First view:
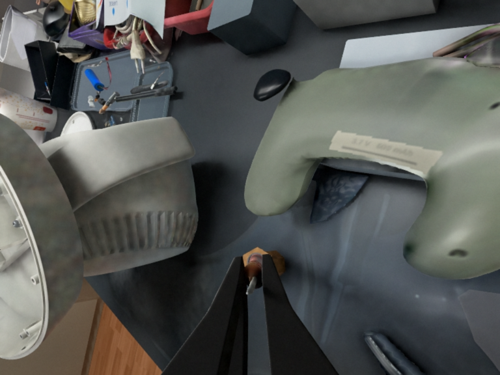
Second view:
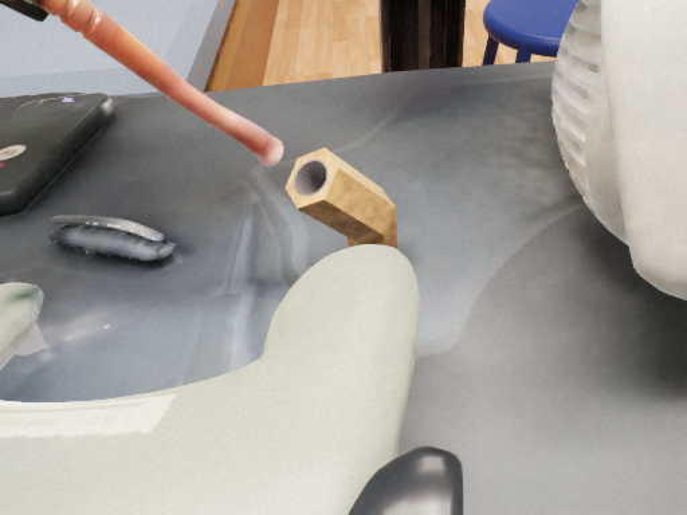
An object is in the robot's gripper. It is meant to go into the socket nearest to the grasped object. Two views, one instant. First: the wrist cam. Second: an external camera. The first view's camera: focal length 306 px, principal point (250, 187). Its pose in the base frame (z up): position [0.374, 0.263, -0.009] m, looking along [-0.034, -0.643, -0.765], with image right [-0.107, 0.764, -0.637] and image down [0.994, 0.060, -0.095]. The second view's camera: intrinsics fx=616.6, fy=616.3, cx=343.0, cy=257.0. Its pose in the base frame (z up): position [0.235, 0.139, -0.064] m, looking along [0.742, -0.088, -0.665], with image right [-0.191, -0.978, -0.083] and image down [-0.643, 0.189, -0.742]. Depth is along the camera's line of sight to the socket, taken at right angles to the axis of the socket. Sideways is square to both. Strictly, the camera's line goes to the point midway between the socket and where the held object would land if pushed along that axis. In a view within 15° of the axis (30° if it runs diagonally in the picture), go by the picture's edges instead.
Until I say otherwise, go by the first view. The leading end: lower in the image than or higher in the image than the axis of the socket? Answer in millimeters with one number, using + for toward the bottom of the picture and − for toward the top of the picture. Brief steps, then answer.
Leading end at (257, 262), socket at (257, 263)
Gap along the axis ≈ 19.7 mm
Pushed straight in, it lands at (257, 264)
Its miss has a component of 0.4 px toward the bottom of the picture
Scale that way ≈ 1.39 px/mm
Offset = 0.4 / 1.39 = 0.3 mm
Answer: +0.3
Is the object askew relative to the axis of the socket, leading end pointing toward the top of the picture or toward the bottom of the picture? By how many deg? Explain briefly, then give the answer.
Leading end at (257, 262)
50 mm back along its center line: (256, 268)
If it were straight, that would be at (257, 254)
The difference has a component of 13.3 px toward the bottom of the picture
At about 1.97 px/mm, that's 13.3 / 1.97 = 6.8 mm
Its tail end leans asin(6.8 / 50) = 8° that way, so its leading end points toward the top of the picture
Answer: 8° up
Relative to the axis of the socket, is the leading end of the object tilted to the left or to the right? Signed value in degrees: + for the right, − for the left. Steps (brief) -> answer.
Leading end at (257, 262)
50 mm back along its center line: (256, 268)
If it were straight, that would be at (257, 254)
The difference has a component of 1.3 px to the left
At about 1.92 px/mm, that's 1.3 / 1.92 = 0.7 mm
Its tail end leans asin(0.7 / 50) = 1° that way, so its leading end points to the right
Answer: +1
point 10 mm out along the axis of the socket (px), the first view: (257, 262)
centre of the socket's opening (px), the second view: (310, 178)
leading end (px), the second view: (274, 155)
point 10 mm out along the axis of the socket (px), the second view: (293, 167)
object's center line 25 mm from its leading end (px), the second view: (218, 115)
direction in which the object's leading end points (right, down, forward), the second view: [0.62, 0.39, 0.68]
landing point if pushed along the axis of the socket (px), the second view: (310, 177)
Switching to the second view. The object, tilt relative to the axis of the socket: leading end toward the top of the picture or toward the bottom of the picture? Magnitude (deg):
3° down
